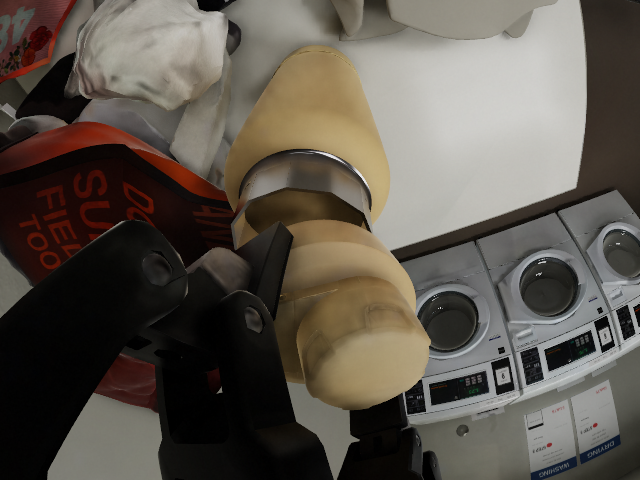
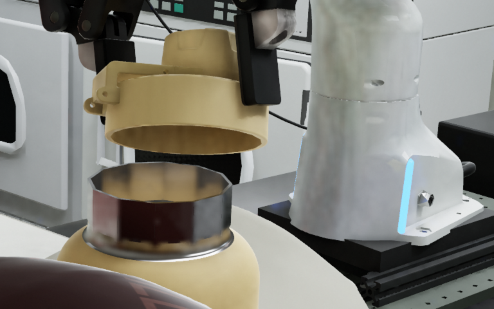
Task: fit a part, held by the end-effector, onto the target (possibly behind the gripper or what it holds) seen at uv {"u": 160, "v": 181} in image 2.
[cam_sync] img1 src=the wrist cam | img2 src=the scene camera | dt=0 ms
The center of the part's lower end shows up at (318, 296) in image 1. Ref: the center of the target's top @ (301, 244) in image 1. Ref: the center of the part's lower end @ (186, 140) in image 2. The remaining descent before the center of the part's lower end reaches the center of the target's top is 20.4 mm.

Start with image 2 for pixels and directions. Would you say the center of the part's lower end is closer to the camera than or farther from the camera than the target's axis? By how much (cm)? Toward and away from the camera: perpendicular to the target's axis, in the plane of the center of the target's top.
closer, 0.6 cm
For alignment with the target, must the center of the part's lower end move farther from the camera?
yes
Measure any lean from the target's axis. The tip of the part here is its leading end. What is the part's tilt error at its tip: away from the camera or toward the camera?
The tip is off by 26° toward the camera.
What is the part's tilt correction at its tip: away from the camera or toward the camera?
The tip needs 26° away from the camera.
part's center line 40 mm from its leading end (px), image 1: (336, 371)
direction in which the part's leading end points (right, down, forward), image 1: [-0.14, -0.41, 0.90]
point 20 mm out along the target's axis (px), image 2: (161, 136)
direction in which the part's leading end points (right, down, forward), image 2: [-0.03, 0.98, -0.18]
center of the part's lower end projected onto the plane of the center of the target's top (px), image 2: (184, 186)
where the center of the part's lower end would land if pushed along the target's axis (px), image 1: (319, 258)
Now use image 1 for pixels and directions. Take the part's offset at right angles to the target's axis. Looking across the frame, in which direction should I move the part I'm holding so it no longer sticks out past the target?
To the left.
